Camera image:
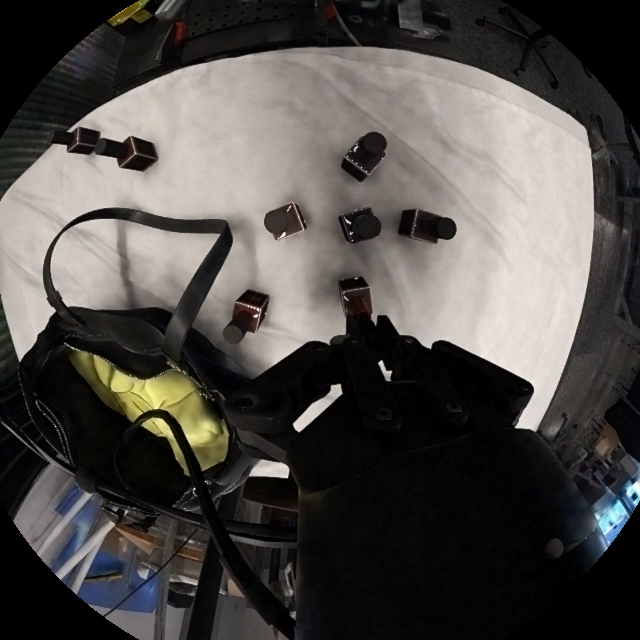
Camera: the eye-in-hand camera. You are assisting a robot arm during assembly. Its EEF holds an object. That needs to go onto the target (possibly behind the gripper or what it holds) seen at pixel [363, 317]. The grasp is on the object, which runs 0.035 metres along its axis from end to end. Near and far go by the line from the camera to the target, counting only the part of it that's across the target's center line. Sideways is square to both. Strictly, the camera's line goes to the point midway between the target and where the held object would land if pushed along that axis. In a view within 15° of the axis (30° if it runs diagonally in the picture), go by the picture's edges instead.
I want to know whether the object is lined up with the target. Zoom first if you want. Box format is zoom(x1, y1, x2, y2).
zoom(310, 280, 410, 380)
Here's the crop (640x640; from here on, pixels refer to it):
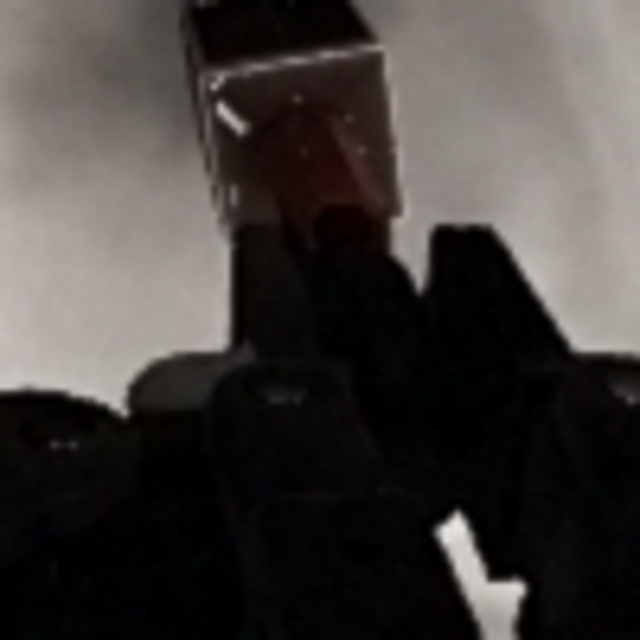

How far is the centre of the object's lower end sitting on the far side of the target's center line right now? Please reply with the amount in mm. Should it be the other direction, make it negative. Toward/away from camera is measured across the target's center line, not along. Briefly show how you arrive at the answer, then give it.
Leading end at (345, 310), target at (343, 241)
Gap along the axis ≈ 11.6 mm
Pushed straight on, it lands at (331, 270)
Its miss has a component of 22.7 px to the far side
Scale that way ≈ 7.72 px/mm
Offset = 22.7 / 7.72 = 2.9 mm
So: 2.9

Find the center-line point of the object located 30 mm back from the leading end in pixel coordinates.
(391, 442)

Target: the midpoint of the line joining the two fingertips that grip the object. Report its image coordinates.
(357, 307)

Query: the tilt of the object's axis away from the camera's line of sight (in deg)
27 degrees

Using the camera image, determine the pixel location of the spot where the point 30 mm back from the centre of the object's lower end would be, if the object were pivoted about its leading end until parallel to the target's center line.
(392, 438)
